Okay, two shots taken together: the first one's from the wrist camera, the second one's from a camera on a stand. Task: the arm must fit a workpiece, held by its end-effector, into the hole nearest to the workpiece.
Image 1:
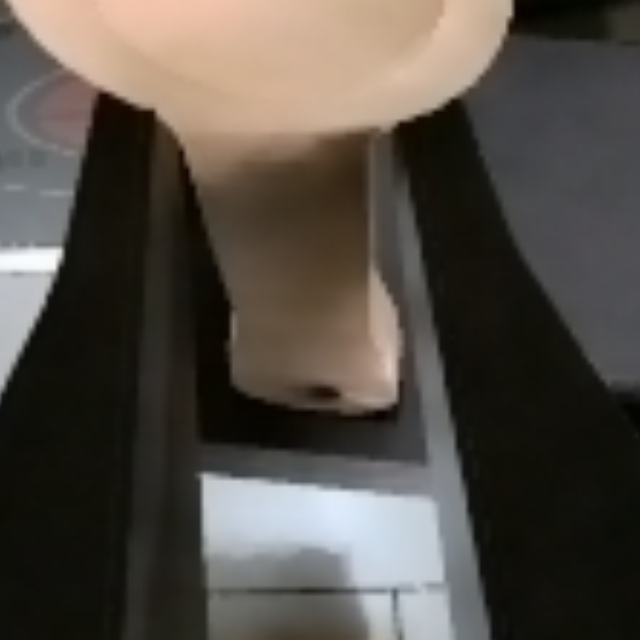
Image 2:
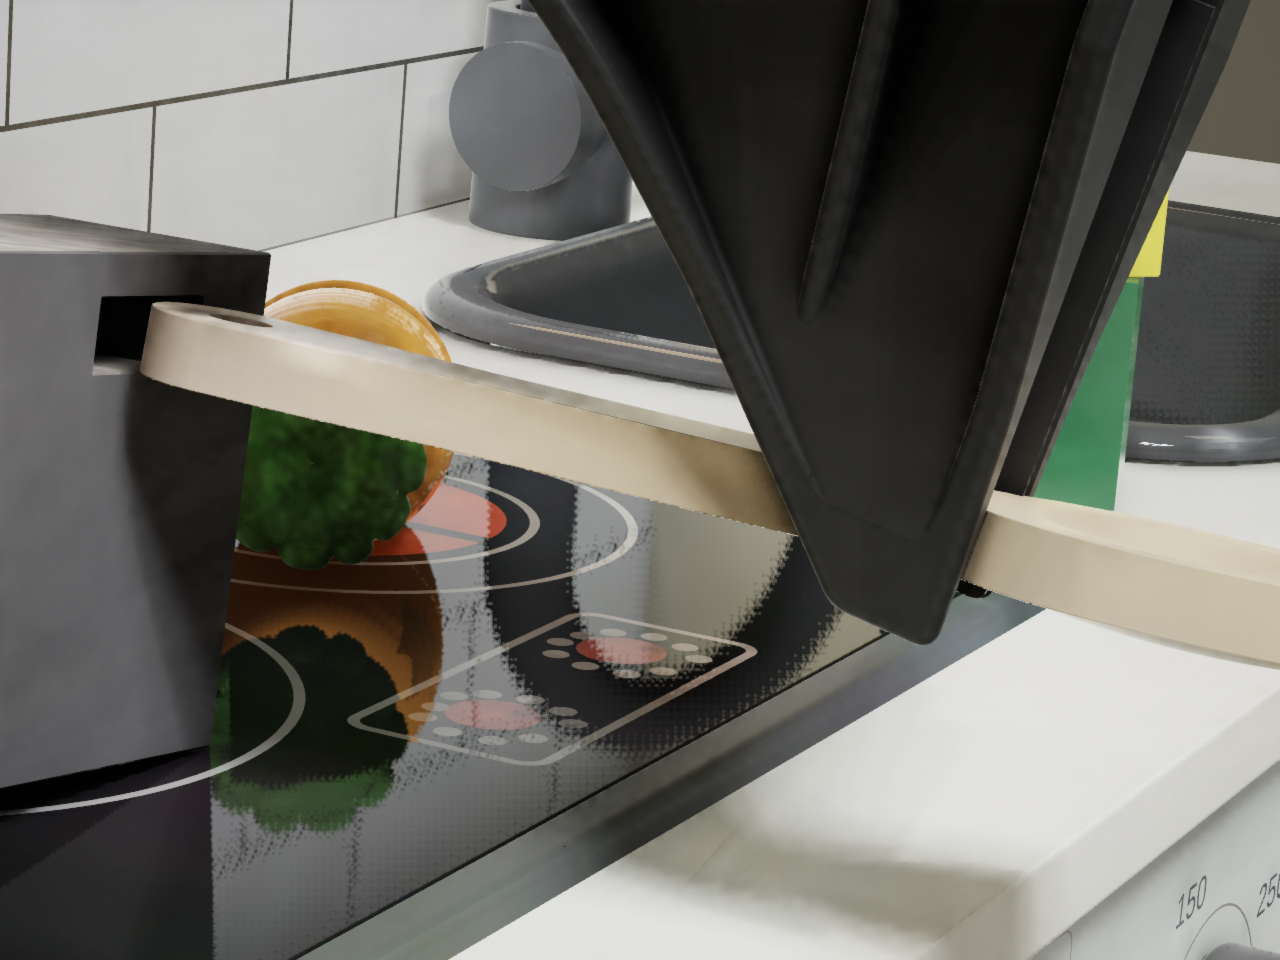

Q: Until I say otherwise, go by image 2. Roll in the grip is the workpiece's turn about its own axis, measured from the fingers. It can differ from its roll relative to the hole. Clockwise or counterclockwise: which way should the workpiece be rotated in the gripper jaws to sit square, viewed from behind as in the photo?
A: Counterclockwise
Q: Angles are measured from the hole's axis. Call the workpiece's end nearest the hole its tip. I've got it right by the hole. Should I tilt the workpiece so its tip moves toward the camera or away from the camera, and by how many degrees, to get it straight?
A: Tip away from the camera, 6°
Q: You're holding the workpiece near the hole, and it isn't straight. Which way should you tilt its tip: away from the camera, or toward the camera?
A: away
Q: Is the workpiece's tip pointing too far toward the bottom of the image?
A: No
